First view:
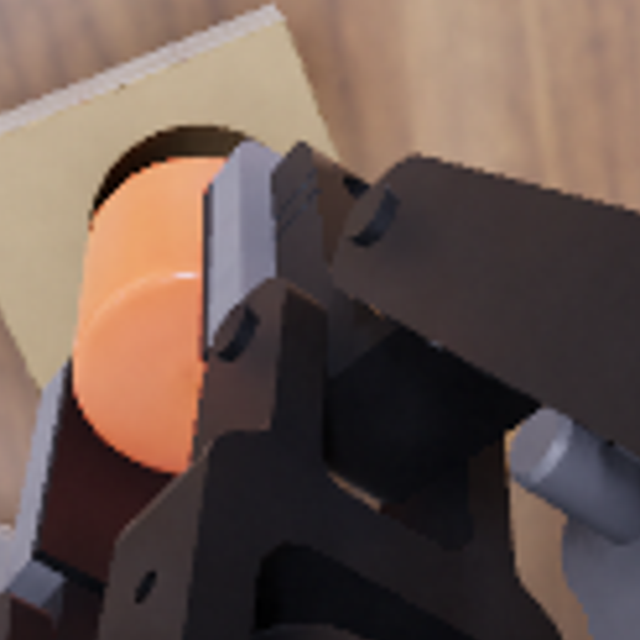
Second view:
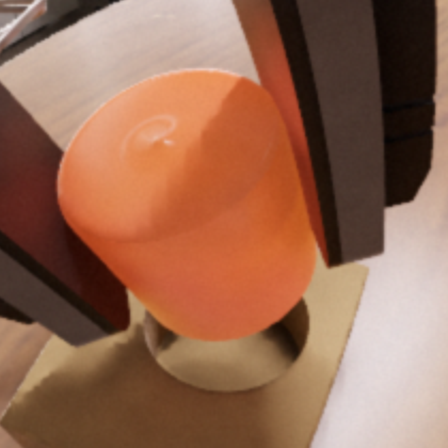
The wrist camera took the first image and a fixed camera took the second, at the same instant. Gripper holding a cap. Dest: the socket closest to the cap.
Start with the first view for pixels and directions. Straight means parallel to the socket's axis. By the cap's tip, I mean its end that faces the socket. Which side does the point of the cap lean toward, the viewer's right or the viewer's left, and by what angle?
The viewer's right, 2°
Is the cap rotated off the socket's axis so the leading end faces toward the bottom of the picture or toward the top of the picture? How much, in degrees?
17° up
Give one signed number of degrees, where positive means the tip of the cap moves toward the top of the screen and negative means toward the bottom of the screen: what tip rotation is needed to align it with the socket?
-17
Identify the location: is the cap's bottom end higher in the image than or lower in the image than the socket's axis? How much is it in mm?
0.3 mm higher
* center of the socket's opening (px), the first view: [199, 233]
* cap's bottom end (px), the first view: [201, 259]
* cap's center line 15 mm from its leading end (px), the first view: [199, 328]
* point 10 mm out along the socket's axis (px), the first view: [201, 252]
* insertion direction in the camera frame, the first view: [-0.10, -0.23, 0.97]
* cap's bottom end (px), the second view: [223, 255]
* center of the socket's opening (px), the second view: [226, 317]
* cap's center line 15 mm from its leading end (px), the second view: [190, 194]
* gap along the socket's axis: 15.1 mm
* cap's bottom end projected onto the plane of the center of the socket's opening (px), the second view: [227, 315]
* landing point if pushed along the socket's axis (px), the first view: [198, 231]
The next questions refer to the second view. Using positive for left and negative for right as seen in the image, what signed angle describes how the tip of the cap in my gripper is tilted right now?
-14°
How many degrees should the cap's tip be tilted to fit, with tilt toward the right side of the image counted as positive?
-14°
